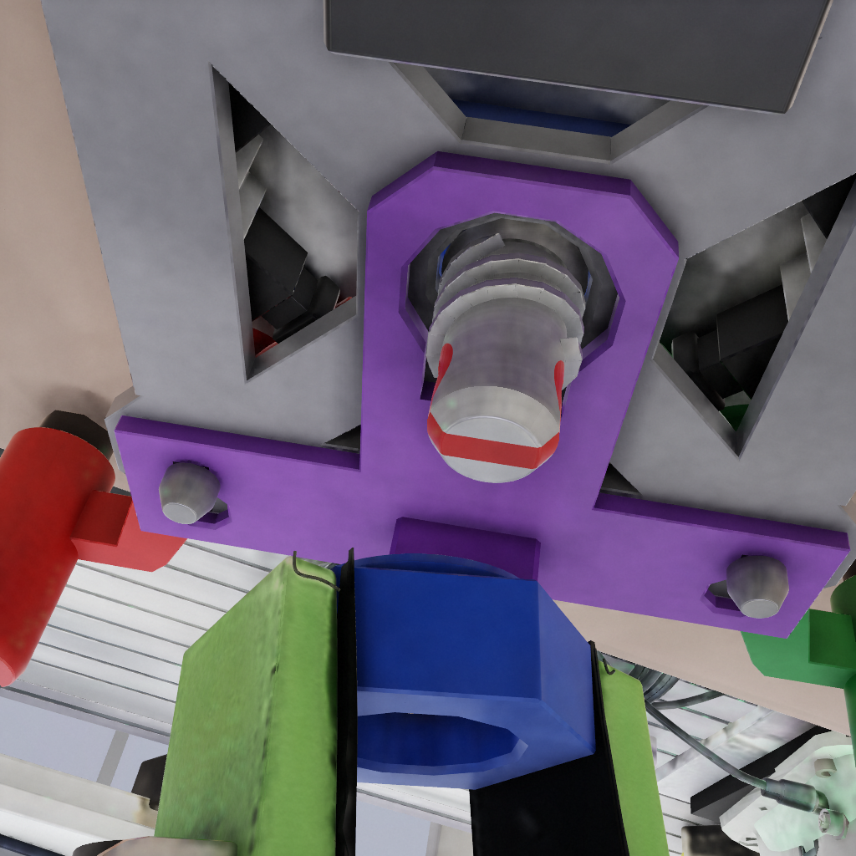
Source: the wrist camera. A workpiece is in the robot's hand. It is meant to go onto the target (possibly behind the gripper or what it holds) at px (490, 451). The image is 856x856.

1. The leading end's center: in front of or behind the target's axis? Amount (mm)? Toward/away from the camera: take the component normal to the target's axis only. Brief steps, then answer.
Leading end at (422, 603), target at (490, 451)
Gap along the axis ≈ 16.9 mm
Pushed straight on, it lands at (442, 487)
Its miss has a component of 43.4 px away from the viewer
Scale that way ≈ 5.19 px/mm
Offset = 43.4 / 5.19 = 8.4 mm
Final answer: Behind, 8.4 mm
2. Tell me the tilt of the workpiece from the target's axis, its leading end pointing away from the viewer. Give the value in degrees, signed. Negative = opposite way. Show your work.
If it were straight, the workpiece would be seen about 59° from end-on
It's seen about 67° from end-on
Its tail end leans 67 - 59 = 8° away from the viewer, so its leading end points toward the viewer
Final answer: -8
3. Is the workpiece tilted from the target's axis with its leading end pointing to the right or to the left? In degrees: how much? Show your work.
Leading end at (422, 603)
10 mm back along its center line: (418, 690)
If it were straight, that would be at (408, 684)
The difference has a component of 11.2 px to the right
At about 9.34 px/mm, that's 11.2 / 9.34 = 1.2 mm
Its tail end leans asin(1.2 / 10) = 7° that way, so its leading end points to the left
Final answer: Left, 7 degrees
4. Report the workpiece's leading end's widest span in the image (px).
247 px
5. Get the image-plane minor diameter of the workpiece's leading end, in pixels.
100 px
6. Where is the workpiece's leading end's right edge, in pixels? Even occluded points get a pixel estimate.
(545, 610)
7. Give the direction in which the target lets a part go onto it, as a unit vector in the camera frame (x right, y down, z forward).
[0.15, -0.74, 0.66]
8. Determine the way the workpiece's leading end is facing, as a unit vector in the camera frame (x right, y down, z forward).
[0.04, -0.83, 0.56]
